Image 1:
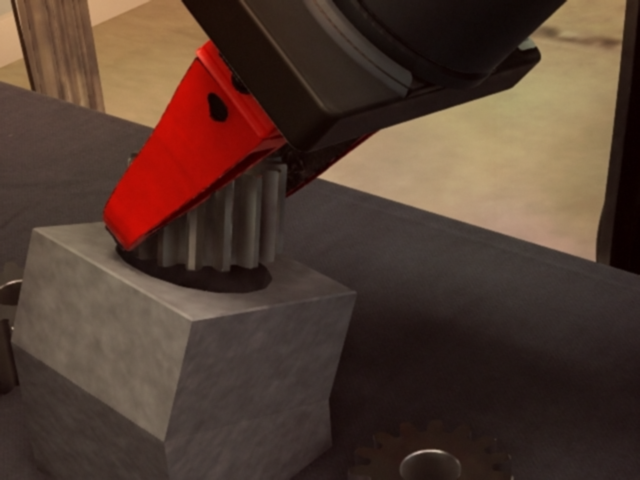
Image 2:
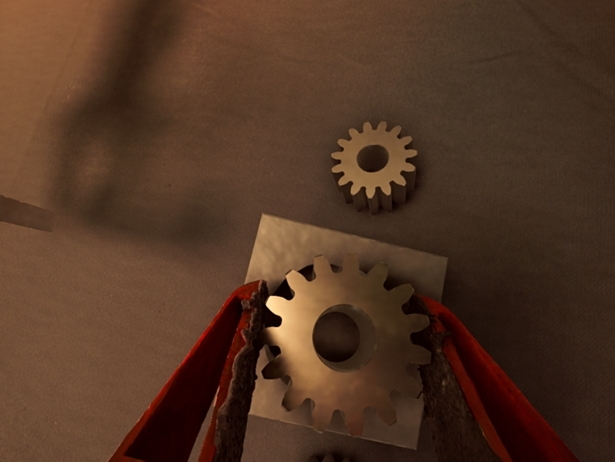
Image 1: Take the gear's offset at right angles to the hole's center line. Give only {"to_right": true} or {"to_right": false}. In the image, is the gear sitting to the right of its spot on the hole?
{"to_right": true}

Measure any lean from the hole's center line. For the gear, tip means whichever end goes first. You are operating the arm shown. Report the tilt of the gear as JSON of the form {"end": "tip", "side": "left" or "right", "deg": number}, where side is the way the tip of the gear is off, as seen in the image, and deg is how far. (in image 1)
{"end": "tip", "side": "right", "deg": 10}

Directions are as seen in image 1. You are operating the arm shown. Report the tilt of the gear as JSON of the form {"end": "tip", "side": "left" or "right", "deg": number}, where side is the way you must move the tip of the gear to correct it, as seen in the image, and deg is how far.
{"end": "tip", "side": "left", "deg": 10}

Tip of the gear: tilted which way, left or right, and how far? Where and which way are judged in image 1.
10° to the right
